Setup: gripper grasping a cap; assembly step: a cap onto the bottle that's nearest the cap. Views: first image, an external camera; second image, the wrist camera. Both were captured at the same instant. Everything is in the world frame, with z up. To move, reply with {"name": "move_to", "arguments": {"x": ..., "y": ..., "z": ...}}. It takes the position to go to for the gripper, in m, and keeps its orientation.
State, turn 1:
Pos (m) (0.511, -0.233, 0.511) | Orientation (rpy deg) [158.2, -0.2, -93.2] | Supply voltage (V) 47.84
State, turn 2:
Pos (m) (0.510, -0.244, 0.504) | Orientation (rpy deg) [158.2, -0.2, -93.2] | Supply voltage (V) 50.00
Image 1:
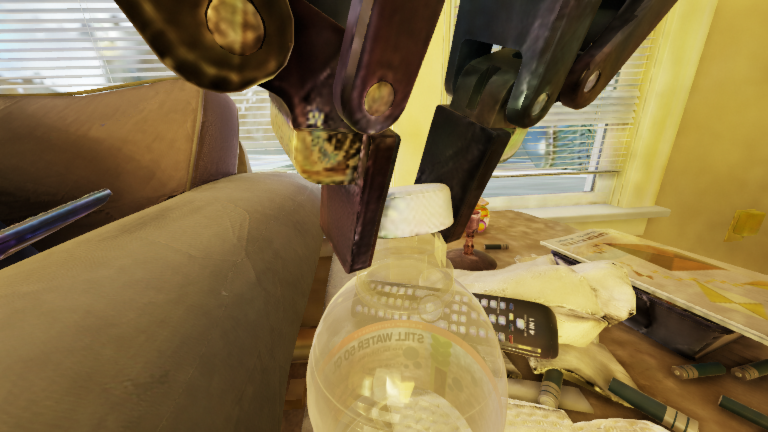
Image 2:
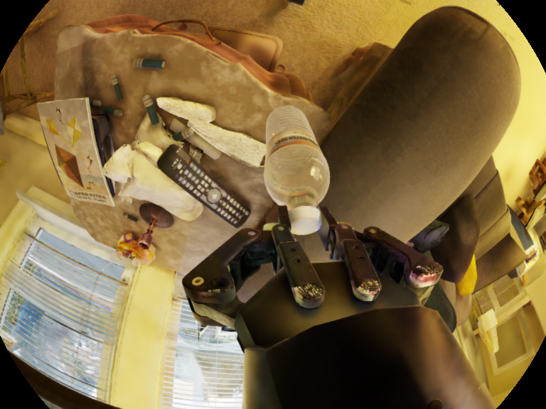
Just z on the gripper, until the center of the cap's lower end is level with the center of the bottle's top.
{"name": "move_to", "arguments": {"x": 0.510, "y": -0.244, "z": 0.500}}
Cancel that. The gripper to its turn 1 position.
{"name": "move_to", "arguments": {"x": 0.511, "y": -0.233, "z": 0.511}}
